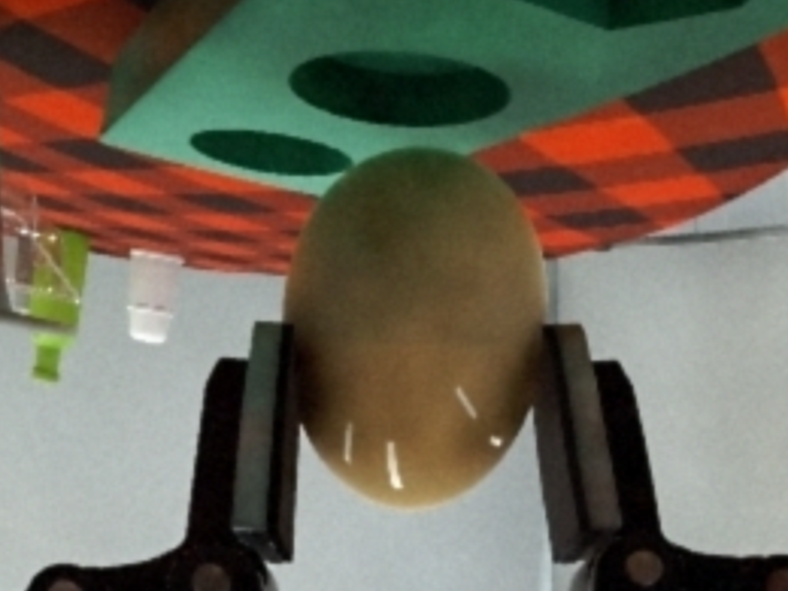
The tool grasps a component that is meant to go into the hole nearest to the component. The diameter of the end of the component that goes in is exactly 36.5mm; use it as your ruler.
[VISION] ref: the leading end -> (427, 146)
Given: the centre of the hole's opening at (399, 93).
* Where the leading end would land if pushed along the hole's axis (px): (430, 95)
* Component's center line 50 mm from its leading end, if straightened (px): (412, 434)
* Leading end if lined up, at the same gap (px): (395, 145)
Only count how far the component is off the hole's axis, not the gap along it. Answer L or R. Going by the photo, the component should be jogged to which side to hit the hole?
L
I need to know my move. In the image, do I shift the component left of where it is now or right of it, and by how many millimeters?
Left of it, 6 mm
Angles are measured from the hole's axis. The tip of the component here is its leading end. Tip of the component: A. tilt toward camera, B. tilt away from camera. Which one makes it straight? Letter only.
B
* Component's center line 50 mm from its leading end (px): (409, 424)
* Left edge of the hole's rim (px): (288, 84)
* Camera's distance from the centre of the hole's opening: 14.6 cm
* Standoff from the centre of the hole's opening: 10 mm
